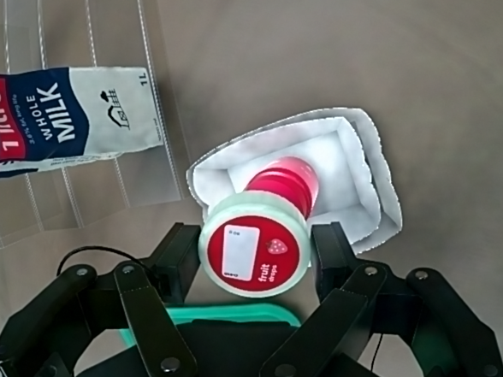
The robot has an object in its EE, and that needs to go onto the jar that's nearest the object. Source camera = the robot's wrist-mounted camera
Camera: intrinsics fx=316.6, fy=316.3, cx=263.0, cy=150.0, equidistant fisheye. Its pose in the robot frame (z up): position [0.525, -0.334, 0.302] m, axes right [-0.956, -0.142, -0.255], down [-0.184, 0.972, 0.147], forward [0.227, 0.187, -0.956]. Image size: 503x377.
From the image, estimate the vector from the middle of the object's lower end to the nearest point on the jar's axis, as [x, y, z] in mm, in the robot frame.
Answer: [4.4, 4.5, 0.0]

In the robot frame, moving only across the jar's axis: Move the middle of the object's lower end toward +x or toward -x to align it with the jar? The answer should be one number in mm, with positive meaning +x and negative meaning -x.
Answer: 4

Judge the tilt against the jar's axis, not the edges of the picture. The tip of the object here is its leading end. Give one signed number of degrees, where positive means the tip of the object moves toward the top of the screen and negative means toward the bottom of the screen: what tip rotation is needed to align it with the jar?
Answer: -5.9

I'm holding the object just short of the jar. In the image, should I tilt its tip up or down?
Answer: Down

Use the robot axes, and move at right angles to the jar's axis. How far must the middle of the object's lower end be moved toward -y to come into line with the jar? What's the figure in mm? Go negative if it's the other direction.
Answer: -5

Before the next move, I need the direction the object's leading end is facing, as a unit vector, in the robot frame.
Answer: [0.23, -0.07, -0.97]

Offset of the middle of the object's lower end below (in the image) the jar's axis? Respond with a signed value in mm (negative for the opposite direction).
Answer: -4

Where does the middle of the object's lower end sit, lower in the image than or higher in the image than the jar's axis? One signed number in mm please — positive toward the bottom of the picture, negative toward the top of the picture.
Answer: -4

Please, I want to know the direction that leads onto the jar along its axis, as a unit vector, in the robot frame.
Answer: [0.00, 0.00, -1.00]

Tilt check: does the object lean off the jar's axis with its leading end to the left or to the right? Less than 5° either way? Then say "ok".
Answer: Left
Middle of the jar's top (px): (268, 213)
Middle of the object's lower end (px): (255, 238)
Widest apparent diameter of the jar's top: 70 px
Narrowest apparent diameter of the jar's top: 64 px
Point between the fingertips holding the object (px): (256, 234)
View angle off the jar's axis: 24.3°
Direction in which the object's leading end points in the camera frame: [0.04, -0.25, 0.97]
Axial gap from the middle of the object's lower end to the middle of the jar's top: 48 mm
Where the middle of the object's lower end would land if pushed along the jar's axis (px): (275, 209)
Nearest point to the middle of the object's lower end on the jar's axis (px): (246, 243)
